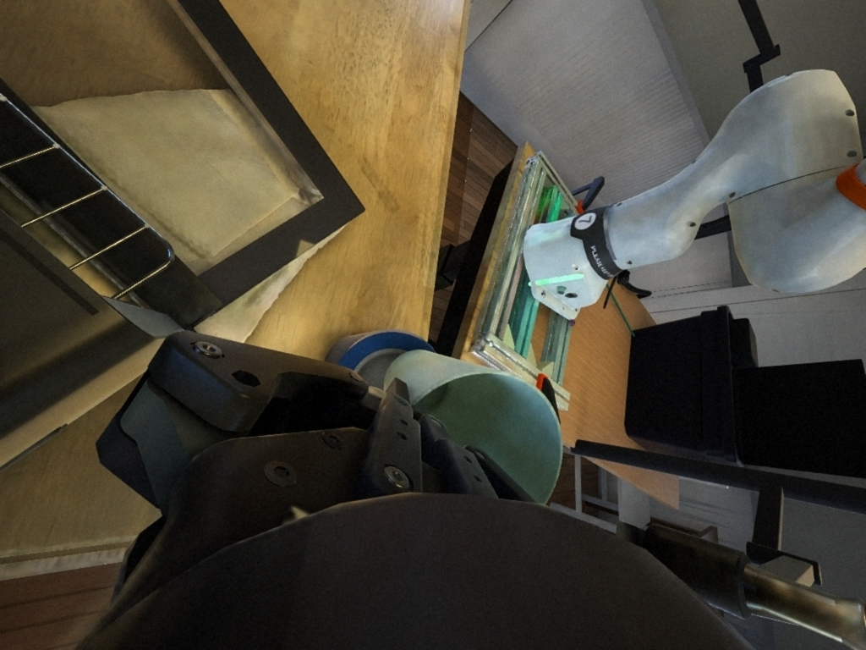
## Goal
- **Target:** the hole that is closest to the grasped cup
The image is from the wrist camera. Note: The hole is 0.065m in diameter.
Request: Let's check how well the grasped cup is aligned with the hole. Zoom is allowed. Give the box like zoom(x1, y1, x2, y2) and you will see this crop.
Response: zoom(290, 300, 510, 520)
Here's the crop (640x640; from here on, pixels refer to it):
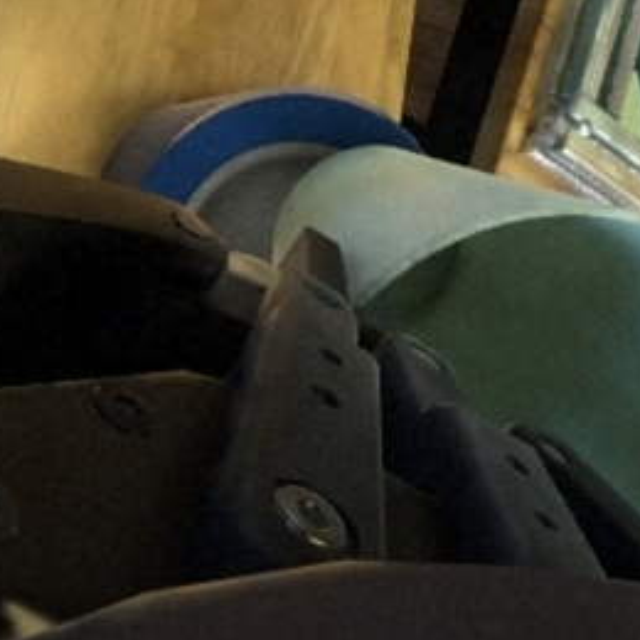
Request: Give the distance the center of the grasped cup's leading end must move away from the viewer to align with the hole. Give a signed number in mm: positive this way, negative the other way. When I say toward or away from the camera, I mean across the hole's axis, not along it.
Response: 6
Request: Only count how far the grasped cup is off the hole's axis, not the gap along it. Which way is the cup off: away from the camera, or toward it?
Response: toward
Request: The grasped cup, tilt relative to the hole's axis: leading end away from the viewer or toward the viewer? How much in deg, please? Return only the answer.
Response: toward, 3 degrees
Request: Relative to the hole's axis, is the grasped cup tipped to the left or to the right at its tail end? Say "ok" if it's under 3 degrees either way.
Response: right
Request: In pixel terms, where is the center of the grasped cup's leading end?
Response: [369, 239]
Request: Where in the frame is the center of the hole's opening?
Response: [295, 262]
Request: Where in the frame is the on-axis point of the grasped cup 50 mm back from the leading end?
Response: [414, 301]
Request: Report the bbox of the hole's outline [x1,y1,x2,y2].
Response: [182, 153, 404, 368]
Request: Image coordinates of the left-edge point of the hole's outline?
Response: [183, 278]
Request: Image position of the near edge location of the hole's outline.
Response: [282, 154]
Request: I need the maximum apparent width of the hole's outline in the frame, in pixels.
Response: 223 px
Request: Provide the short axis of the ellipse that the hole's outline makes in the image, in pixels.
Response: 213 px
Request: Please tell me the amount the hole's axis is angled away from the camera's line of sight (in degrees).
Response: 17 degrees
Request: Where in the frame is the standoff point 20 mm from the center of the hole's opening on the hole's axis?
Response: [295, 284]
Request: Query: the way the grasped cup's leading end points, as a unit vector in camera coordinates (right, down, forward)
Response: [-0.26, -0.12, 0.96]
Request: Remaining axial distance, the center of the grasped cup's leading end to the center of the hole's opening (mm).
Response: 6 mm
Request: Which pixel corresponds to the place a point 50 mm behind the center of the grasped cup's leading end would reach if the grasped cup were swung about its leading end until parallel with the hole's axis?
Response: [385, 296]
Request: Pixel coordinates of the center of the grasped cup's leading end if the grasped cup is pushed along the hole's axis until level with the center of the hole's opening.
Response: [367, 233]
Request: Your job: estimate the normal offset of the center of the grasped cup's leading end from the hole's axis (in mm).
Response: 23 mm
